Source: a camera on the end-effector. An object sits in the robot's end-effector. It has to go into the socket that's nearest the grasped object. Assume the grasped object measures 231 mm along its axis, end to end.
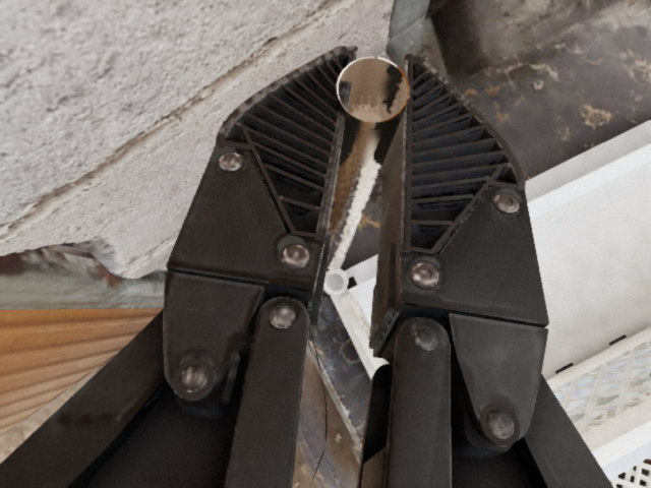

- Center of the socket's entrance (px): (335, 280)
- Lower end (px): (333, 259)
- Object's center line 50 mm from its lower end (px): (336, 247)
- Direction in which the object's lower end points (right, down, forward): [-0.02, 0.19, 0.98]

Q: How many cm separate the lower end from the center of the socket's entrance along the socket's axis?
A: Unclear when looking along the axis: probably 1.20 to 4.70 cm. A side view would settle it.
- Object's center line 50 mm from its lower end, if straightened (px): (335, 250)
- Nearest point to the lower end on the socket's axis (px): (337, 278)
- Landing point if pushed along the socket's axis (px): (332, 263)

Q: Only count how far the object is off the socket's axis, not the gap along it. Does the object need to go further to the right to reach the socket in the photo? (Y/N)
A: Y

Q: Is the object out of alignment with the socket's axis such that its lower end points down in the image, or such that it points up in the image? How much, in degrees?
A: Down, 2.1°

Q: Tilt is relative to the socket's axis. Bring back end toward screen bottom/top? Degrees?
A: Toward screen bottom, 2.1°

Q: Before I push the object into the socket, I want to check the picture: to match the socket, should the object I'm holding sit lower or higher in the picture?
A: lower

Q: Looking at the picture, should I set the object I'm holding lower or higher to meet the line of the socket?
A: lower
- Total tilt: 2.1°
